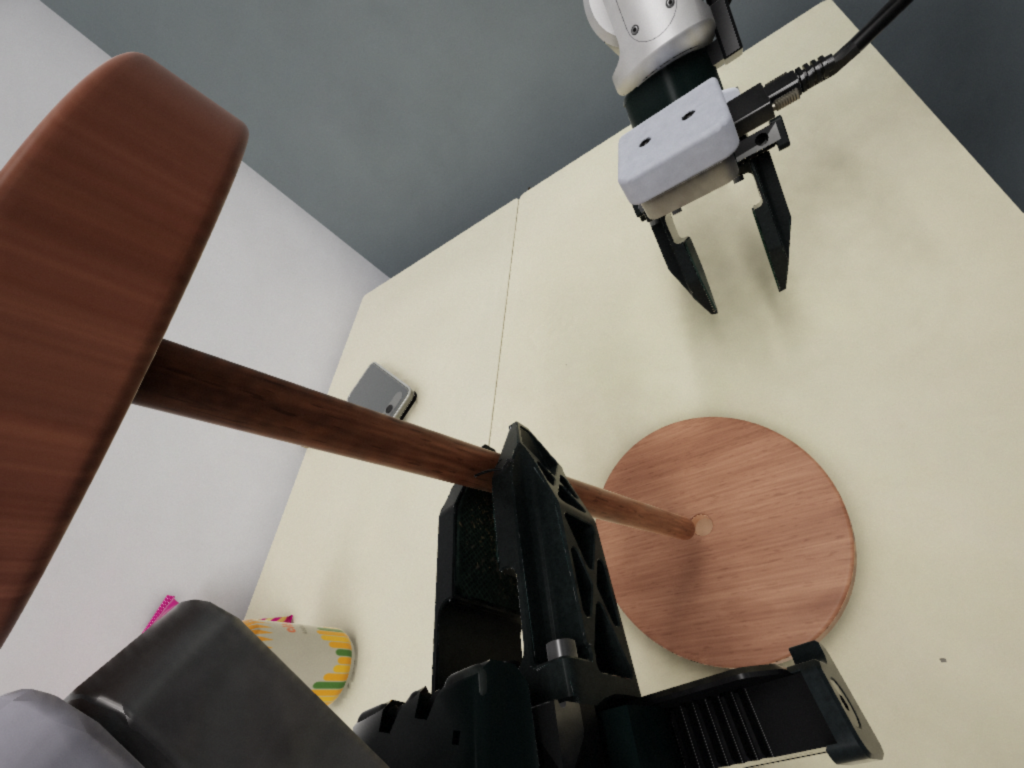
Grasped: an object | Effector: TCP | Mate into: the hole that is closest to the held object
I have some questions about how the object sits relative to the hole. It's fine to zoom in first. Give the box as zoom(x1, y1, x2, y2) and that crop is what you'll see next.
zoom(630, 480, 730, 580)
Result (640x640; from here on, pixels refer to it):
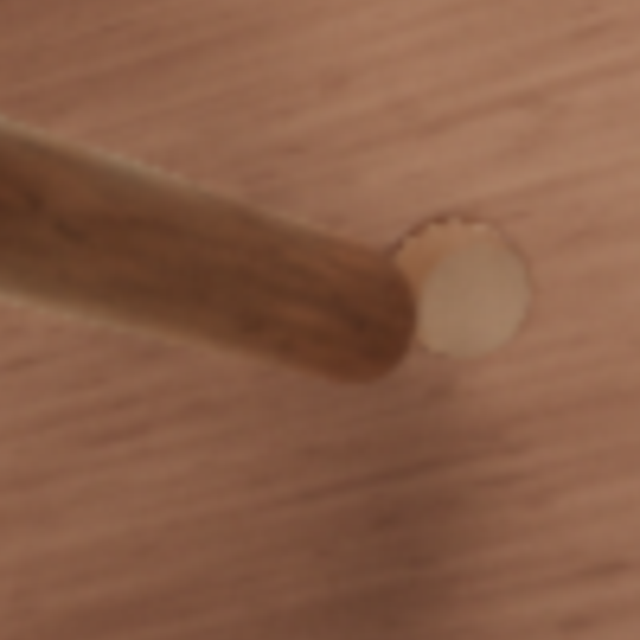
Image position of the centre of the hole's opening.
[455, 285]
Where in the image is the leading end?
[347, 310]
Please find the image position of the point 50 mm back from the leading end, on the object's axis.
[76, 232]
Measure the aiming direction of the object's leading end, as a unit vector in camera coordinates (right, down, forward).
[0.66, 0.34, 0.67]
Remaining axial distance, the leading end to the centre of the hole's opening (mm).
35.7 mm
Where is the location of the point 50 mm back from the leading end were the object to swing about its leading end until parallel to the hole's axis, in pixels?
[110, 140]
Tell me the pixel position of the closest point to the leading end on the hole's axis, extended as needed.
[325, 181]
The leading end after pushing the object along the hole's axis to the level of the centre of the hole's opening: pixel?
[479, 405]
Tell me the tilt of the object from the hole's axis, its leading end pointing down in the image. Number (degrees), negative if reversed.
-7
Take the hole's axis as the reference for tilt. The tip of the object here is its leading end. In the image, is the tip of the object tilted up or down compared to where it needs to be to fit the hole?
up
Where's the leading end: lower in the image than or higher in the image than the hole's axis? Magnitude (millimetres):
lower, 10.9 mm
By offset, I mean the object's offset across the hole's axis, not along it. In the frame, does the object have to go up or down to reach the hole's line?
It has to go up in the frame.
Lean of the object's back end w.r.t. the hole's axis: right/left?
left
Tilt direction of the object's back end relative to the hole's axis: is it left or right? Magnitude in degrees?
left, 5 deg
